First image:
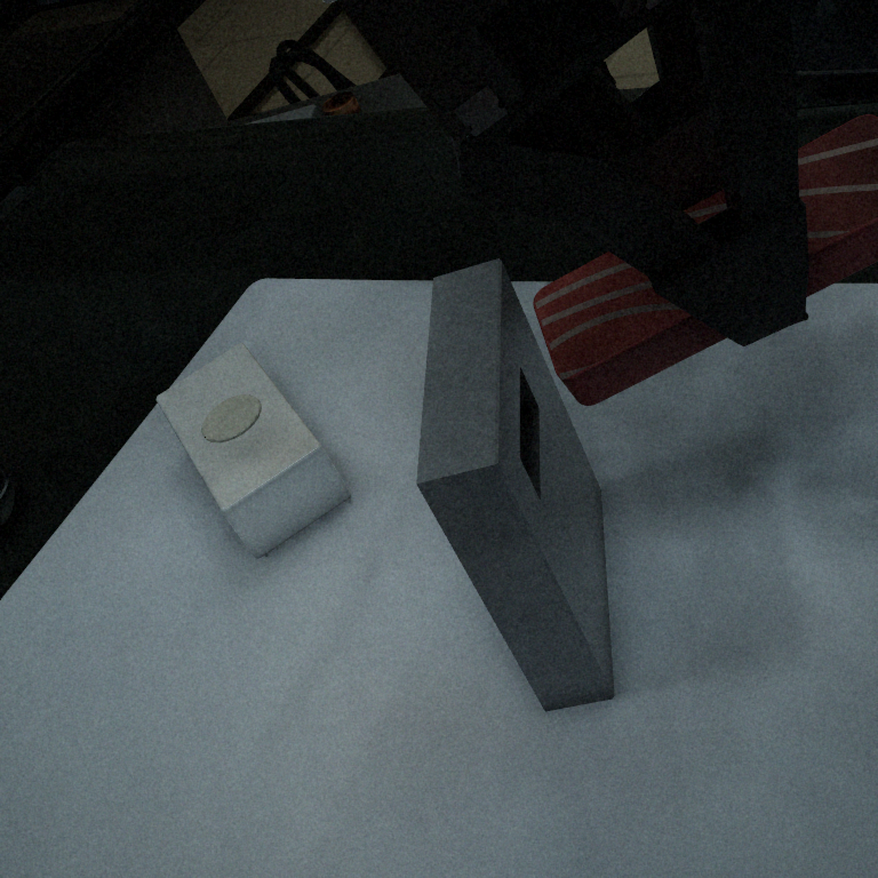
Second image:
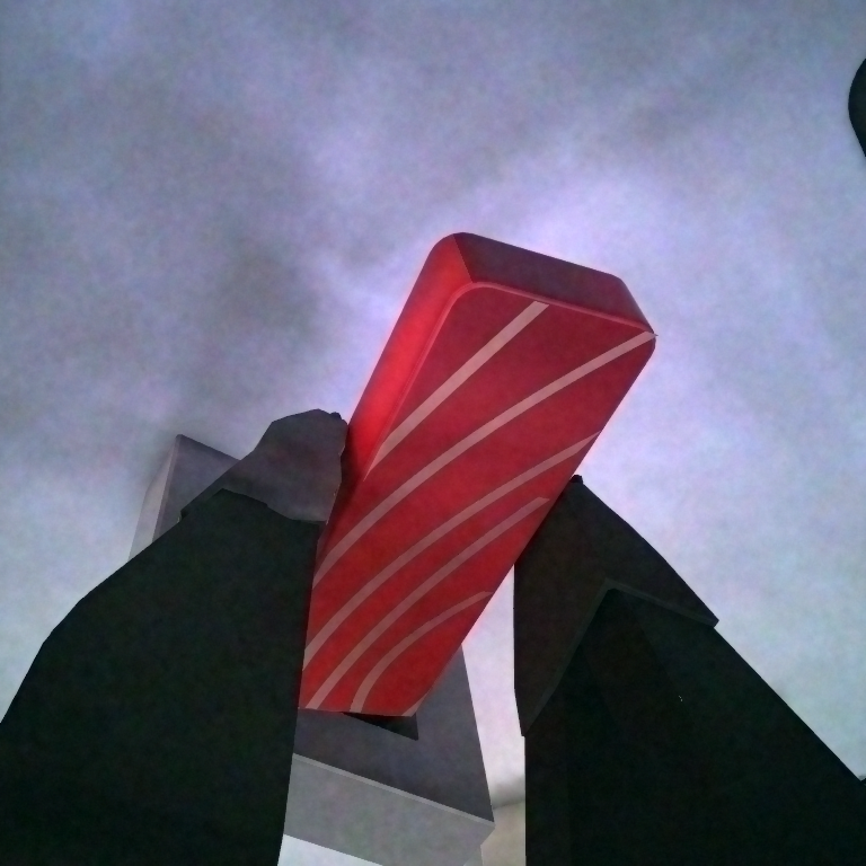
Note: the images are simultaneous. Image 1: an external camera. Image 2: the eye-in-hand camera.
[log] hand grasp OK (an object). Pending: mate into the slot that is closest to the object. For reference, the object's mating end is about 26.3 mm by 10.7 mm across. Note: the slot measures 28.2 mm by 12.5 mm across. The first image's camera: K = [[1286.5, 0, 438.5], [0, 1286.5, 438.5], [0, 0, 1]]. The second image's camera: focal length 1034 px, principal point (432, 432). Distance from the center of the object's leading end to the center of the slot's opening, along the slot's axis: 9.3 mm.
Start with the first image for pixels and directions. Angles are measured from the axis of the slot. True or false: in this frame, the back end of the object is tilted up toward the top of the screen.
True
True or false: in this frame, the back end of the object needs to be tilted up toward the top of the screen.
False
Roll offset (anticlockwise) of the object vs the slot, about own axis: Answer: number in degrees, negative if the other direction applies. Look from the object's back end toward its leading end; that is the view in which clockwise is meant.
10
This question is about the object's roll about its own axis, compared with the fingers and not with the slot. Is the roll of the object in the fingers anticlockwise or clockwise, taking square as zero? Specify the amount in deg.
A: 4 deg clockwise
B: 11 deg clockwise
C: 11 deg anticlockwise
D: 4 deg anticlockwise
C
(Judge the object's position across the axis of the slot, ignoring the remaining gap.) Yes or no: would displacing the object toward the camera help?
No
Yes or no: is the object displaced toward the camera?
Yes
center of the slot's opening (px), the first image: (529, 431)
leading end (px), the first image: (554, 352)
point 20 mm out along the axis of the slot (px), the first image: (624, 407)
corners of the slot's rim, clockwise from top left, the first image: (519, 365), (538, 407), (540, 501), (519, 458)
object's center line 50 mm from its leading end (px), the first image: (783, 232)
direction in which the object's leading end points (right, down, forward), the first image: [-0.86, 0.44, 0.27]
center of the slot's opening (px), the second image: (343, 687)
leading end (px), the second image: (329, 683)
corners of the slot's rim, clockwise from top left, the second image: (269, 633), (413, 688), (419, 741), (266, 685)
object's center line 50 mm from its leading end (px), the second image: (465, 442)
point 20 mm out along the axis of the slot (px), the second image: (404, 602)
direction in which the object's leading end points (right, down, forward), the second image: [-0.40, 0.73, 0.55]
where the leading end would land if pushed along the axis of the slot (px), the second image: (300, 724)
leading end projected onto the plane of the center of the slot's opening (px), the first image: (510, 364)
